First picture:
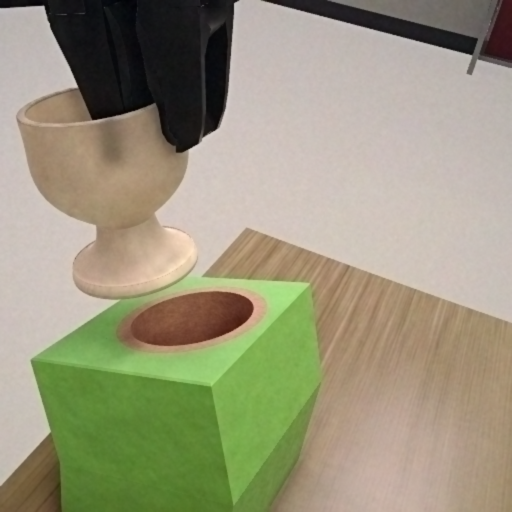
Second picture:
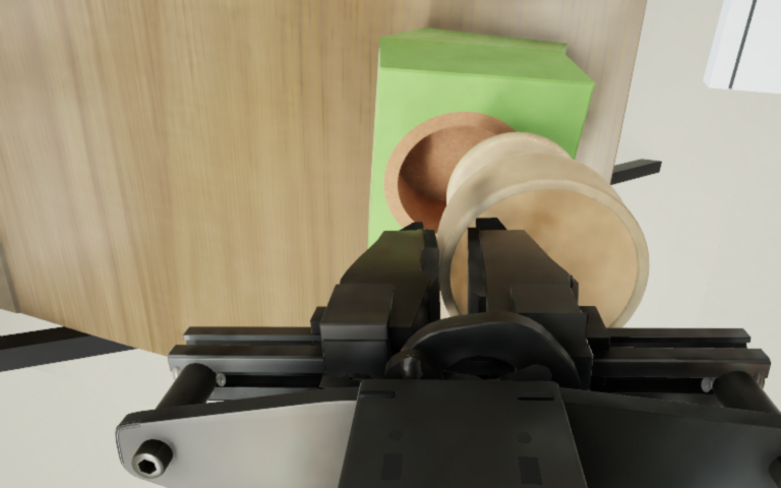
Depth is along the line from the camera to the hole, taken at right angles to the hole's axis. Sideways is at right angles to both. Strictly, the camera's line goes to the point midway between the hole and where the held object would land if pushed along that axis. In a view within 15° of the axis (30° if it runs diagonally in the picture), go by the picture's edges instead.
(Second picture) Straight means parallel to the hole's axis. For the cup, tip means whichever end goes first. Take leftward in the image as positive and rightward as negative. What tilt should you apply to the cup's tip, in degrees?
2°

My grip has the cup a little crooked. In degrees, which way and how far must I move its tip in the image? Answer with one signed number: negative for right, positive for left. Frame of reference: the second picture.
2°

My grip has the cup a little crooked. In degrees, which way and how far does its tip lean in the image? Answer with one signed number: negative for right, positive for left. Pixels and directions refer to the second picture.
-2°

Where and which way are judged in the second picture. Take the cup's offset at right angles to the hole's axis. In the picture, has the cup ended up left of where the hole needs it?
No

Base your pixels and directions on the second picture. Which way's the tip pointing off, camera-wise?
Away from the camera.

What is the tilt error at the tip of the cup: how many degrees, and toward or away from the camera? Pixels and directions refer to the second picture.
10° away from the camera
